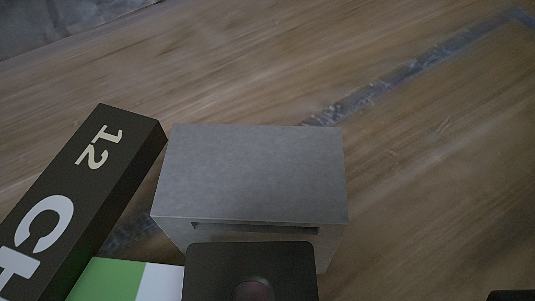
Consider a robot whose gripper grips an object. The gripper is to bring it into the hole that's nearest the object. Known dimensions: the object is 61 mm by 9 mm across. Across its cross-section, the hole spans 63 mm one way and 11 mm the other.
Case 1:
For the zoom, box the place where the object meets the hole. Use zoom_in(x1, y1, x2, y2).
zoom_in(120, 31, 390, 301)
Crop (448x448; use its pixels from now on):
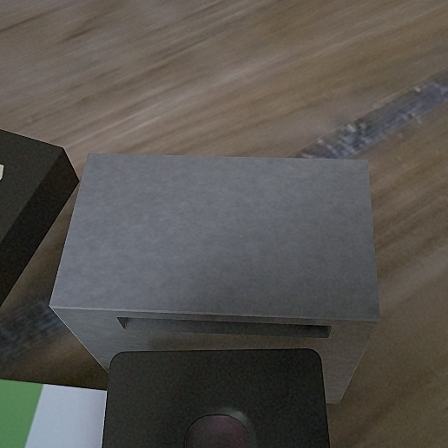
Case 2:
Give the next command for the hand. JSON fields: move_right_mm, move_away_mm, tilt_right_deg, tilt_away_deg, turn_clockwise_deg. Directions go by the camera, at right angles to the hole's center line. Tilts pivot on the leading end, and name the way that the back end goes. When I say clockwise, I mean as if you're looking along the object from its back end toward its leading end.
{"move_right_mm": 1.6, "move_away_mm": -3.4, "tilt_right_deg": -5, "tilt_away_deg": -1, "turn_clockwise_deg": -4}
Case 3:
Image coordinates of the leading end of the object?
[216, 353]
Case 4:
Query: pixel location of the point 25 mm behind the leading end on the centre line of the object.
[216, 444]
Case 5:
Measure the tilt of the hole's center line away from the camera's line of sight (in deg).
71°
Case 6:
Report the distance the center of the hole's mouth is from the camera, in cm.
17.1 cm
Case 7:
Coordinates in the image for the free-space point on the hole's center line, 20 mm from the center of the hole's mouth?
[218, 396]
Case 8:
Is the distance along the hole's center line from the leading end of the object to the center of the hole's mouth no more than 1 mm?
no
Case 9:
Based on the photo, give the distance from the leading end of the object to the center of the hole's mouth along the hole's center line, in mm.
6.9 mm
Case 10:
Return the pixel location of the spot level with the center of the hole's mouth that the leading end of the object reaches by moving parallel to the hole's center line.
[218, 331]
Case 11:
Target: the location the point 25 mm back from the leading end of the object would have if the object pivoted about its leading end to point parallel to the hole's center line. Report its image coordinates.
[209, 444]
